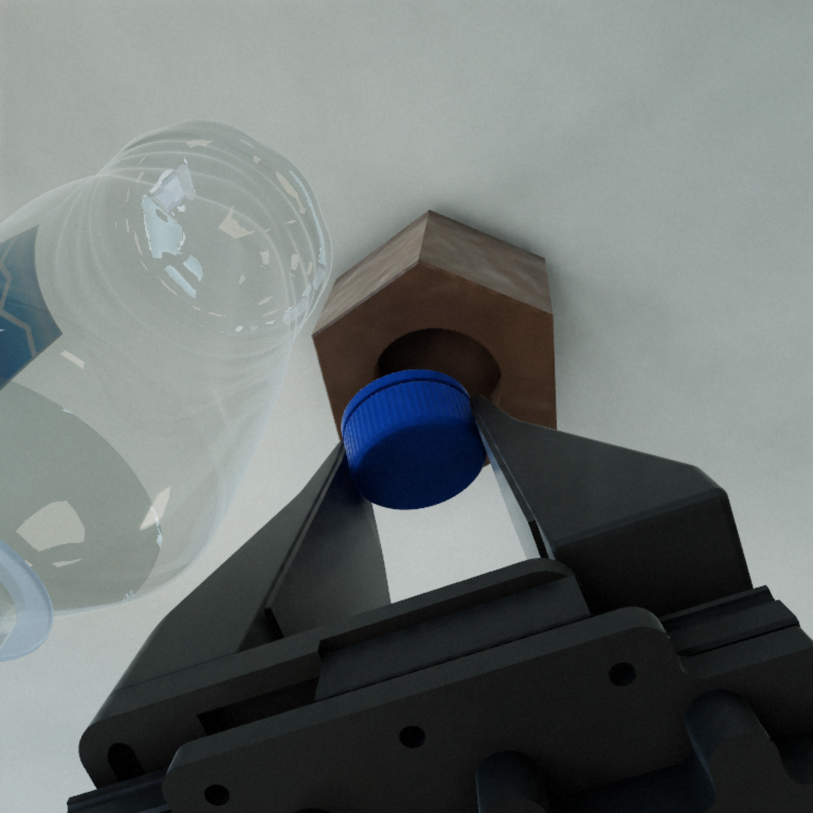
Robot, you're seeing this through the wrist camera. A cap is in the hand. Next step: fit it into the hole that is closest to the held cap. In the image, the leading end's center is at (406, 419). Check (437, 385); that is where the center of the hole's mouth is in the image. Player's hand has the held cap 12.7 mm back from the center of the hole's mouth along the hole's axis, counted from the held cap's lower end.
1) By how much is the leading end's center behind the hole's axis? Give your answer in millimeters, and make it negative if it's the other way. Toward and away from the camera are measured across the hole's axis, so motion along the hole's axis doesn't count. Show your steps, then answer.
Leading end at (406, 419), hole at (437, 385)
Gap along the axis ≈ 12.7 mm
Pushed straight in, it lands at (412, 388)
Its miss has a component of 6.5 px away from the viewer
Scale that way ≈ 3.41 px/mm
Offset = 6.5 / 3.41 = 1.9 mm
So: +1.9
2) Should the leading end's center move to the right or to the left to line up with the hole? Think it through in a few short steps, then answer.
Leading end at (406, 419), hole at (437, 385)
Gap along the axis ≈ 12.7 mm
Pushed straight in, it lands at (412, 388)
Its miss has a component of 24.0 px to the left
Scale that way ≈ 4.13 px/mm
Offset = 24.0 / 4.13 = 5.8 mm
So: right
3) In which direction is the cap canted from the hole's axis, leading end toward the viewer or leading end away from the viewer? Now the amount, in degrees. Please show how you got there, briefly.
Leading end at (406, 419)
10 mm back along its center line: (415, 451)
If it were straight, that would be at (402, 446)
The difference has a component of 4.0 px away from the viewer
At about 3.55 px/mm, that's 4.0 / 3.55 = 1.1 mm
Its rear end leans asin(1.1 / 10) = 6° that way, so its leading end points toward the viewer
So: 6° toward
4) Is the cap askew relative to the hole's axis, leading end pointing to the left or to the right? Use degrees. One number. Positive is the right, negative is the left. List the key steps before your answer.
Leading end at (406, 419)
10 mm back along its center line: (415, 451)
If it were straight, that would be at (402, 446)
The difference has a component of 14.3 px to the right
At about 4.61 px/mm, that's 14.3 / 4.61 = 3.1 mm
Its rear end leans asin(3.1 / 10) = 18° that way, so its leading end points to the left
So: -18
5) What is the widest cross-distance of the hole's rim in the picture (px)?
129
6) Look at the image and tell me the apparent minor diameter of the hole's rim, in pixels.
107
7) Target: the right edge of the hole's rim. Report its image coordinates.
(501, 394)
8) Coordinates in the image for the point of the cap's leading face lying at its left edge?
(340, 424)
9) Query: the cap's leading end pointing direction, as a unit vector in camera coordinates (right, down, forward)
[-0.19, -0.69, 0.70]
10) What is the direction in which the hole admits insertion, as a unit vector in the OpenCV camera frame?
[0.11, -0.58, 0.81]
